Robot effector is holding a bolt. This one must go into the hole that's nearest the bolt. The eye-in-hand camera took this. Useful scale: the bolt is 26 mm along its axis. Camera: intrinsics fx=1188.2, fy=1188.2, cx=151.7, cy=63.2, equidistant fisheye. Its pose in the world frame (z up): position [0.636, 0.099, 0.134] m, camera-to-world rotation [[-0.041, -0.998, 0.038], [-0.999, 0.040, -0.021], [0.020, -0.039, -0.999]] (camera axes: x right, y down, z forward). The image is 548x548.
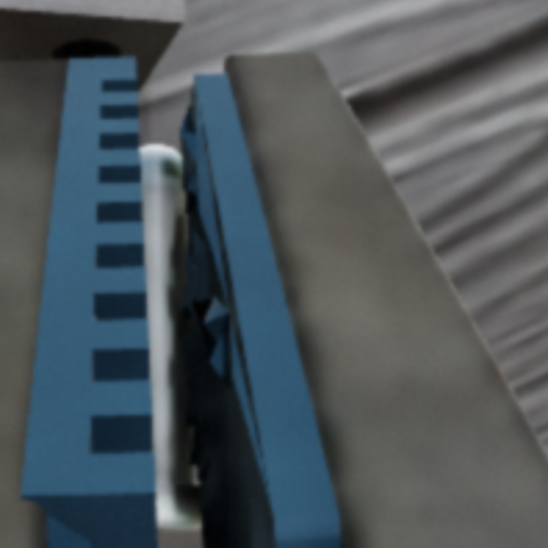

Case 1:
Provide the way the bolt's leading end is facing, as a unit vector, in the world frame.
[0.92, -0.02, -0.38]
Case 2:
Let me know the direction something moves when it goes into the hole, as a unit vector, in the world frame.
[0.92, 0.00, -0.38]
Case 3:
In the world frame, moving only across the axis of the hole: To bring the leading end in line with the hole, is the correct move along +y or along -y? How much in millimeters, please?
4.3 mm +y
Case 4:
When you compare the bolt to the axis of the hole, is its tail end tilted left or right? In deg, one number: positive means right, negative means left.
-1.0
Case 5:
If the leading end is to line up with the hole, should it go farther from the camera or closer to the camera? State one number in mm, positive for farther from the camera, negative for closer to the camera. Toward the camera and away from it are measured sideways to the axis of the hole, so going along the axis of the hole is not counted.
-4.3
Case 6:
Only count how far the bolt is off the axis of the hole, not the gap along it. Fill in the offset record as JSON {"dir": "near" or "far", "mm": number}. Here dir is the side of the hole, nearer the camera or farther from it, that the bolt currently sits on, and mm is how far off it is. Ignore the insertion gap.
{"dir": "far", "mm": 4.3}
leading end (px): [153, 152]
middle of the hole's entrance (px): [87, 55]
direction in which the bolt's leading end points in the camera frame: [-0.03, -0.91, 0.42]
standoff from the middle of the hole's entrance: 5.7 mm
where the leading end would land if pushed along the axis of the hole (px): [149, 78]
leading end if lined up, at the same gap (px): [89, 132]
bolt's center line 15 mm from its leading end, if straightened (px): [163, 364]
